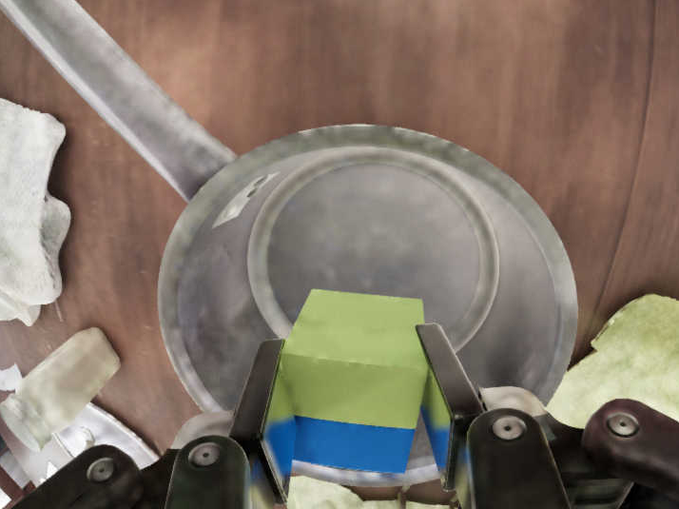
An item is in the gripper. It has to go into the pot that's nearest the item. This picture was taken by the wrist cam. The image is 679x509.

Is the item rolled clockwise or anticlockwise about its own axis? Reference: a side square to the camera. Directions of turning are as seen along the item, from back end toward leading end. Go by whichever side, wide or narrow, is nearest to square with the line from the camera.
anticlockwise
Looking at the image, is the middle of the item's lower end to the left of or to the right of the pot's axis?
right
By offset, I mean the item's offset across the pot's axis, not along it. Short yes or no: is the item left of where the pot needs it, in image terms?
No
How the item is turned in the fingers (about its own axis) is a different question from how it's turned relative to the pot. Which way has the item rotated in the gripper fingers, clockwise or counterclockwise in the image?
Clockwise
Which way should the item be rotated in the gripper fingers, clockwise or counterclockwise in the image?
Counterclockwise
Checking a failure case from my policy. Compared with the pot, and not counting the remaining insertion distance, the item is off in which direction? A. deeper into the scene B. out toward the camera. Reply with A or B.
B
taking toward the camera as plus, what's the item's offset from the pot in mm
+10.5 mm
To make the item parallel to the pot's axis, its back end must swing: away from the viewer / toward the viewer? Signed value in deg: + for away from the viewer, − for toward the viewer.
0
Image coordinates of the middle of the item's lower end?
(362, 351)
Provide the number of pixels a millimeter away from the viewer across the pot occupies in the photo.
2.3
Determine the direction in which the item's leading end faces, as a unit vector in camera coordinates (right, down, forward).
[0.11, -0.35, 0.93]
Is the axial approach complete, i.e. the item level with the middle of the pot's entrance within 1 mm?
no
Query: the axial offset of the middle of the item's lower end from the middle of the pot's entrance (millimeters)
7.2 mm
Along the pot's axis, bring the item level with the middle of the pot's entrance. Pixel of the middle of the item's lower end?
(364, 338)
